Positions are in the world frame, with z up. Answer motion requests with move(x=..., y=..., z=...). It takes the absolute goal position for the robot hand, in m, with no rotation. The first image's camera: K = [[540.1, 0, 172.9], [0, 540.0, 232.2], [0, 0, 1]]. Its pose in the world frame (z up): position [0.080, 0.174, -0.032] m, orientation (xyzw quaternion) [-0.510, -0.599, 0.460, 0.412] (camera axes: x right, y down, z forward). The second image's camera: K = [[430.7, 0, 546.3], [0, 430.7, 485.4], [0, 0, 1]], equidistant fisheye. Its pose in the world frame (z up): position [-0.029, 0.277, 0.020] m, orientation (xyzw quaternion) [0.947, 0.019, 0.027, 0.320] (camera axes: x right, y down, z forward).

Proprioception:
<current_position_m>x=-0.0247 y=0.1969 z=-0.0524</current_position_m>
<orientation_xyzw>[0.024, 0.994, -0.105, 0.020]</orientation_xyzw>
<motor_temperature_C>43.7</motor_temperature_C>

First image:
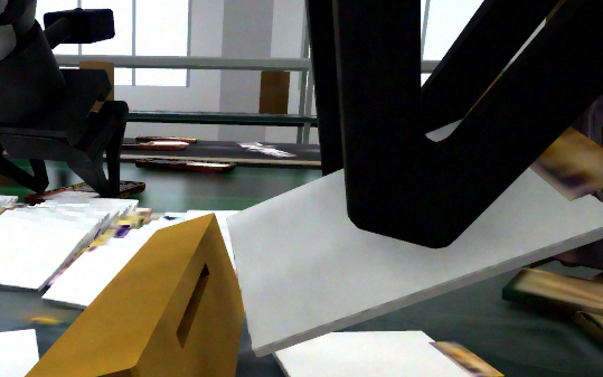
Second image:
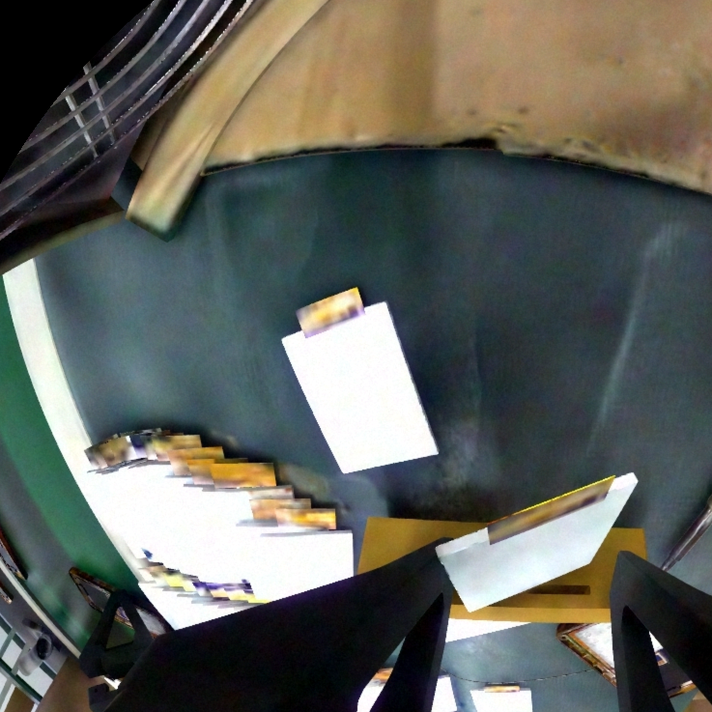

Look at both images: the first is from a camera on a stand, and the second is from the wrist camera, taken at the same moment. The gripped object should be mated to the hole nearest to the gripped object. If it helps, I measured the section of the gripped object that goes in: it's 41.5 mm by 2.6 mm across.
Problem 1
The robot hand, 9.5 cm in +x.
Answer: move(x=0.0703, y=0.1969, z=-0.0524)

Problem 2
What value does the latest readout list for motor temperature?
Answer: 43.7 C
